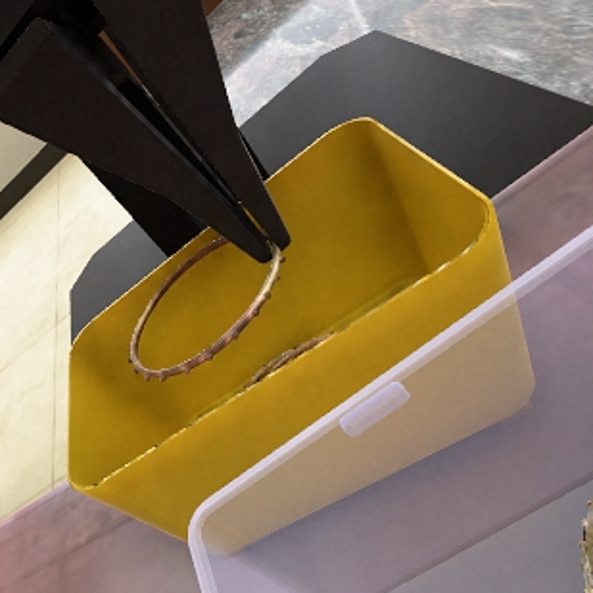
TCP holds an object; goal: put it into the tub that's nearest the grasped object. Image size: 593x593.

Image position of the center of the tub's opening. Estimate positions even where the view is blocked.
x=218, y=300
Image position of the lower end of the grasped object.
x=202, y=304
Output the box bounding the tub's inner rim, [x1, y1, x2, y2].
[69, 112, 510, 502]
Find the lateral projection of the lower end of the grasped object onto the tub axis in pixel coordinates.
x=213, y=295
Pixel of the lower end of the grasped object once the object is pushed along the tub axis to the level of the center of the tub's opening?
x=207, y=309
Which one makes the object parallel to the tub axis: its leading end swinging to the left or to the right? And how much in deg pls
Left, 1°
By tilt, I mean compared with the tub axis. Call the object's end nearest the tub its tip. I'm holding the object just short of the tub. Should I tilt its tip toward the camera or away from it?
Away from the camera.
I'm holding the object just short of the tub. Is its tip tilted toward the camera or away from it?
Toward the camera.
